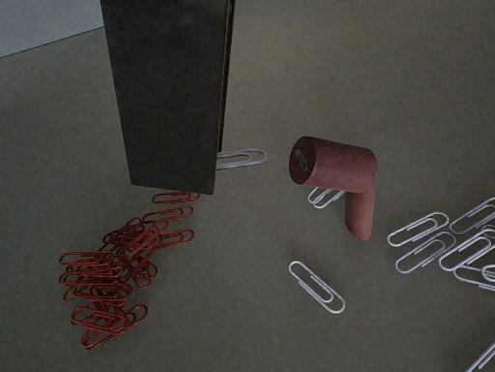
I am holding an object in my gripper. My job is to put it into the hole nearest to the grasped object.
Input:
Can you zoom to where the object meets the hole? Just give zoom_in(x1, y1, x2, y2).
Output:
zoom_in(180, 80, 340, 240)
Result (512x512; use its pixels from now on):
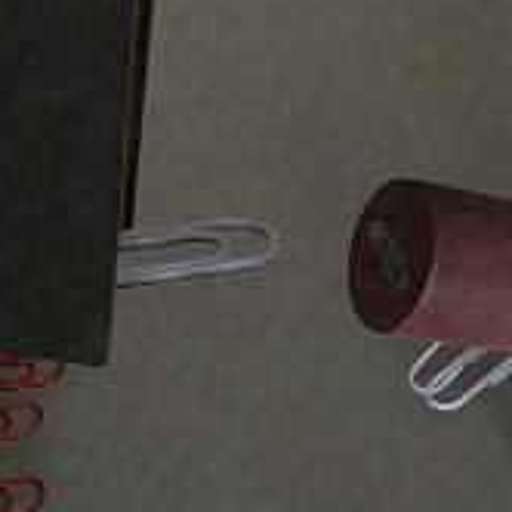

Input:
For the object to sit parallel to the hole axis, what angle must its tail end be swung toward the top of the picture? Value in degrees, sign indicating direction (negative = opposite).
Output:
+17

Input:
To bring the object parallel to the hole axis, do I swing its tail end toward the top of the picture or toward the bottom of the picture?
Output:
Up

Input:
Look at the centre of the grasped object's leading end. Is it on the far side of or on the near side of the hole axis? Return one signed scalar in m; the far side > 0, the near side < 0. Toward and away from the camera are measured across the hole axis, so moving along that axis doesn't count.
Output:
0.000

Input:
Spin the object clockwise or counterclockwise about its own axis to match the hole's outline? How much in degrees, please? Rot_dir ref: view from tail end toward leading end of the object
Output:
2° clockwise

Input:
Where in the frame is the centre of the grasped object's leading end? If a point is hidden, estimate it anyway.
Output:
[278, 236]

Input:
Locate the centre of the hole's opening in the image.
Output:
[388, 255]

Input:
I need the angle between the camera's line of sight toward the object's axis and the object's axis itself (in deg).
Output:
67

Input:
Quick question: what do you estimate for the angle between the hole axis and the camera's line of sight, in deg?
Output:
57

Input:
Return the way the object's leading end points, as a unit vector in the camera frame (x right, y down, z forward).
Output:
[0.93, -0.17, 0.32]

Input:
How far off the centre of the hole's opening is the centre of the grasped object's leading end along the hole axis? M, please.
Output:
0.014 m

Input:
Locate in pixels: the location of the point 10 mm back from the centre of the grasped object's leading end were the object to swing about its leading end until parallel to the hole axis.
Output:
[193, 221]

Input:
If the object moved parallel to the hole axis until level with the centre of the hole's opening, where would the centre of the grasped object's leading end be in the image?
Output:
[389, 256]
